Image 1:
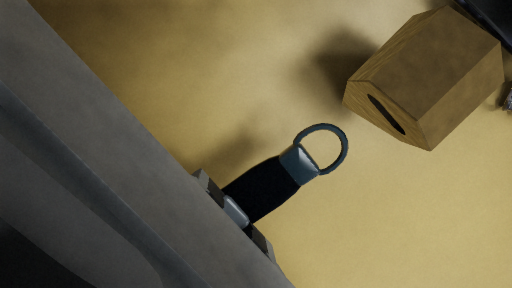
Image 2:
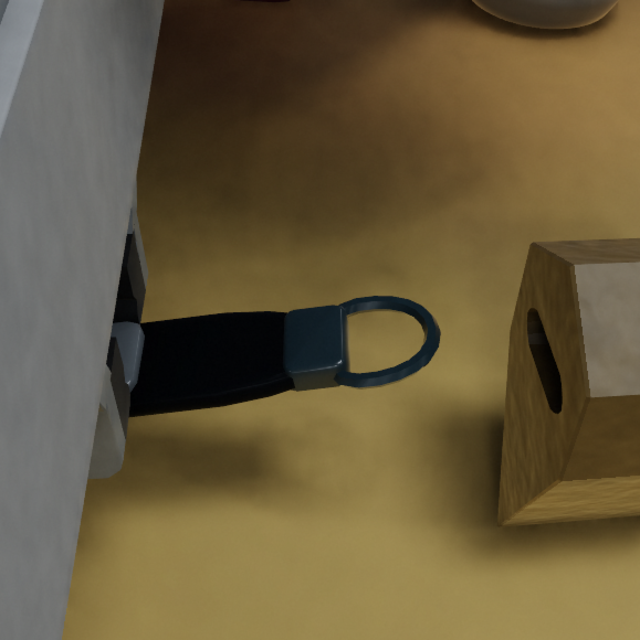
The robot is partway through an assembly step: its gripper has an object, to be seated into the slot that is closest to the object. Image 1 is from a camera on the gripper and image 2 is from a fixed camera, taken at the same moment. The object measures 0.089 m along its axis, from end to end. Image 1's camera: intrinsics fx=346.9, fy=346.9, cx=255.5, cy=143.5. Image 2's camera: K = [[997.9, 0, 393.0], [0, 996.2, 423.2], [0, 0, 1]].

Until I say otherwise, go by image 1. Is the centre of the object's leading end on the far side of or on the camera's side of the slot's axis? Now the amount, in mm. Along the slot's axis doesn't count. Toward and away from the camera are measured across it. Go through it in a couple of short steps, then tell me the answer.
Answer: Image 1: leading end at [344, 132], slot at [386, 114]
Image 2: leading end at [440, 332], slot at [543, 359]
Let g be the gap along the axis, d the offset away from image 1's camera, and s the offset downward in image 1
s ≈ -6.2 mm
In image 1 it looks 15.1 mm out along the axis: 0.97 g + 0.25 d + 0.01 s = 15.1
In image 2 it looks -5.5 mm across the axis (down is positive): 0.91 d + 0.42 s = -5.5
Solving: g = 16.5 mm, d = -3.2 mm
Answer: 3.2 mm to the camera's side

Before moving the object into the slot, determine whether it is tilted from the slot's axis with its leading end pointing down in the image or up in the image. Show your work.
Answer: Leading end at [344, 132]
50 mm back along its center line: [242, 202]
If it were straight, that would be at [251, 223]
The difference has a component of 22.1 px up in the image
At about 2.5 px/mm, that's 22.1 / 2.5 = 8.8 mm
Its back end leans asin(8.8 / 50) = 10° that way, so its leading end points down in the image
Answer: down

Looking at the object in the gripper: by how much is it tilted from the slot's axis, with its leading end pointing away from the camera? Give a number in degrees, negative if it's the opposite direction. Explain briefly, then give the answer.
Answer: If it were straight, the object would be seen about 82° from end-on
It's seen about 91° from end-on
Its back end leans 91 - 82 = 9° away from the camera, so its leading end points towards the camera
Answer: -9
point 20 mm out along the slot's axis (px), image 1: [348, 151]
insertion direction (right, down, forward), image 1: [0.71, -0.70, -0.06]
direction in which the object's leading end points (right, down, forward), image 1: [0.79, -0.57, -0.23]
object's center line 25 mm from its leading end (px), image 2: [295, 349]
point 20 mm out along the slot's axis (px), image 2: [427, 365]
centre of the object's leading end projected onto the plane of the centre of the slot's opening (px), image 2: [534, 327]
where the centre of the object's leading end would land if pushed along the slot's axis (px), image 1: [375, 102]
